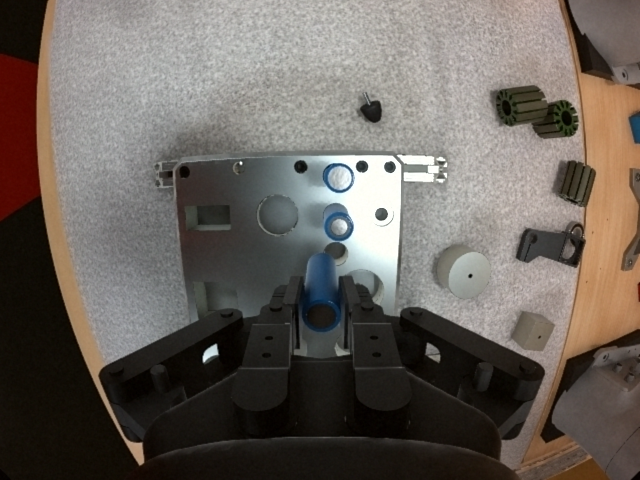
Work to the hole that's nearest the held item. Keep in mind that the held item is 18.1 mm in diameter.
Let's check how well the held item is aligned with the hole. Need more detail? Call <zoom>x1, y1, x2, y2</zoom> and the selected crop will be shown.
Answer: <zoom>270, 210, 380, 320</zoom>
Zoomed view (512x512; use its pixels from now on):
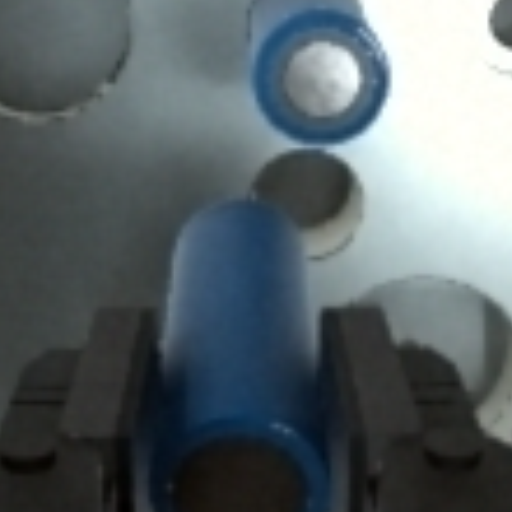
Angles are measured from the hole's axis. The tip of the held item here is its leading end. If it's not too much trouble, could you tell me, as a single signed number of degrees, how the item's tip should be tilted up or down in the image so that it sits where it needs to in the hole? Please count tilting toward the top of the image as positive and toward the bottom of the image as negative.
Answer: -4°
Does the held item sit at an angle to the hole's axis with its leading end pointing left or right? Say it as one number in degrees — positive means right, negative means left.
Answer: 0
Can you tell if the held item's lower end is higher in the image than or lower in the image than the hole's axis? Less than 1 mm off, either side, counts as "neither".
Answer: Higher
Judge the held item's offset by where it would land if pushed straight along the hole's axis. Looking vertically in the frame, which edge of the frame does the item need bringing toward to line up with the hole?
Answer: The bottom edge
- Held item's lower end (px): (240, 258)
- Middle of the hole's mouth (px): (306, 204)
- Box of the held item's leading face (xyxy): [174, 196, 306, 318]
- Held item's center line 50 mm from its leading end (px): (239, 431)
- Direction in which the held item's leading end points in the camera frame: [0.01, -0.29, 0.96]
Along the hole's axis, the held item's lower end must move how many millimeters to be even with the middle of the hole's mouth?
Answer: Hard to tell at this size: probably 31 to 56 mm. A closer look would help.
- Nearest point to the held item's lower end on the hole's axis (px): (321, 281)
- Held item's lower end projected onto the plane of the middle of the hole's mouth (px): (239, 185)
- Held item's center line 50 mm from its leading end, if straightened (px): (243, 397)
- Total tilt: 4 degrees
